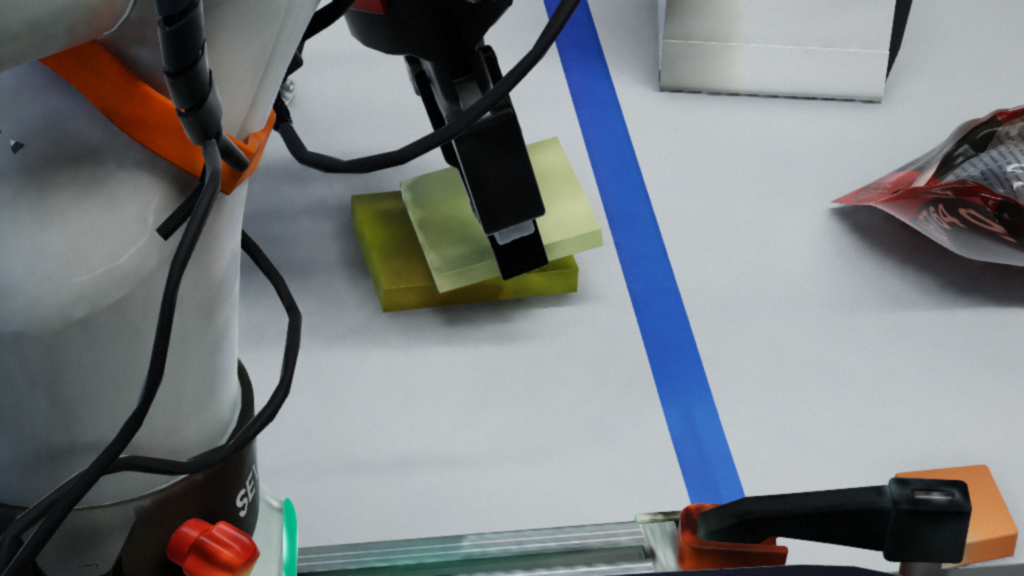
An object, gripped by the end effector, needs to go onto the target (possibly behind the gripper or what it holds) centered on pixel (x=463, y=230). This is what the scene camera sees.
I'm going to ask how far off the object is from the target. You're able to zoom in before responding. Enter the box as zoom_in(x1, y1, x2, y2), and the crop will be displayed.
zoom_in(270, 0, 740, 470)
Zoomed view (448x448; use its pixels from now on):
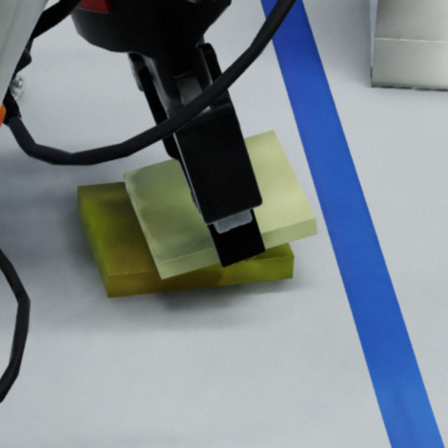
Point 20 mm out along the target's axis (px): (185, 185)
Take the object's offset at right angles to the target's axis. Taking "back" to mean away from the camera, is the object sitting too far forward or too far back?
too far forward
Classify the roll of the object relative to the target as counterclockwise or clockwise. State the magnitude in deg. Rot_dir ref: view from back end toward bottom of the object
0 deg
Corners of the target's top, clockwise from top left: (76, 185), (256, 168), (295, 255), (107, 275)
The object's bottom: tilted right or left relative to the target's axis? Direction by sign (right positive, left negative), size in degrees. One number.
11
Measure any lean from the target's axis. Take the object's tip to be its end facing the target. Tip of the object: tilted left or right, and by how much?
Right by 11°
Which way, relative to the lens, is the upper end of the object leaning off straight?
Toward the lens
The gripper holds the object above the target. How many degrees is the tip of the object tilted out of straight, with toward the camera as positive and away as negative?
-3°
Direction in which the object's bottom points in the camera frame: [0.16, 0.77, 0.62]
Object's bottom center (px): (220, 211)
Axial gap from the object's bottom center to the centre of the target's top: 17 mm
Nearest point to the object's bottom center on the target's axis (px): (185, 190)
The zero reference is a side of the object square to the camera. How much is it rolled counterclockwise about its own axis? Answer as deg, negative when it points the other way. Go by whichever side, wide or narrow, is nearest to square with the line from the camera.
7
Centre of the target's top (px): (184, 220)
